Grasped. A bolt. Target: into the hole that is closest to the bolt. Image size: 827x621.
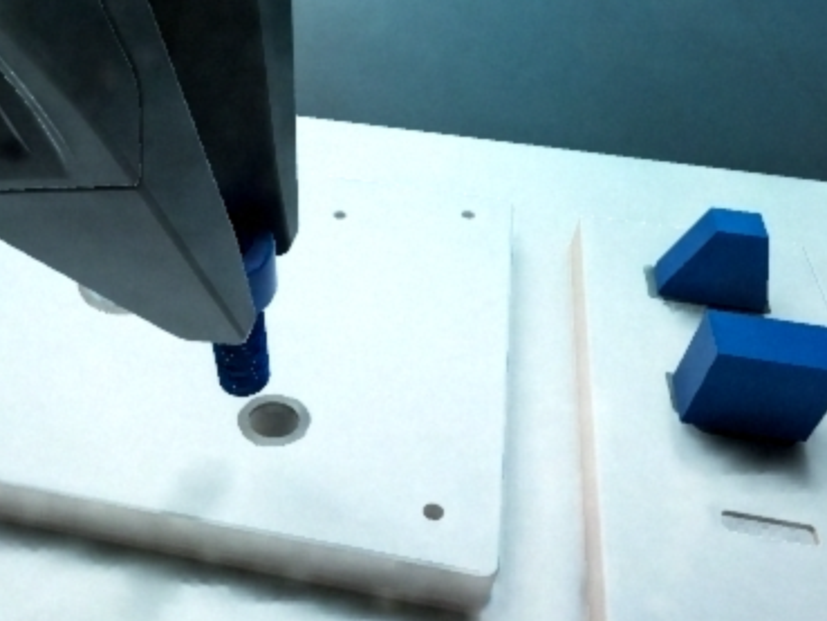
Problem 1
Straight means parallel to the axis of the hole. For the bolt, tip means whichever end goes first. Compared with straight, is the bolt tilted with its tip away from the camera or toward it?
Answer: It's tilted with its tip away from the camera.
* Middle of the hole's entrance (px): (273, 419)
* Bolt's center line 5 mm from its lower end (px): (241, 357)

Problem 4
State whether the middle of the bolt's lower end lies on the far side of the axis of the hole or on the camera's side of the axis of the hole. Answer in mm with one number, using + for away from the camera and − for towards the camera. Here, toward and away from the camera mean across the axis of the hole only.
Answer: -4.1
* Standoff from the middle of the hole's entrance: 13.7 mm
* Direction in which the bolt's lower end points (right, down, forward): [0.04, 0.53, 0.85]
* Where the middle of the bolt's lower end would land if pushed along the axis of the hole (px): (245, 436)
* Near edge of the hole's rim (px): (274, 438)
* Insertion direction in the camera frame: [-0.03, 0.69, 0.72]

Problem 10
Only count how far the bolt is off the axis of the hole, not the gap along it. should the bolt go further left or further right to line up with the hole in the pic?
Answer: further right

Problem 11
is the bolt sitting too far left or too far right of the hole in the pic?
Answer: too far left
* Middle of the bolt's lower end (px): (244, 376)
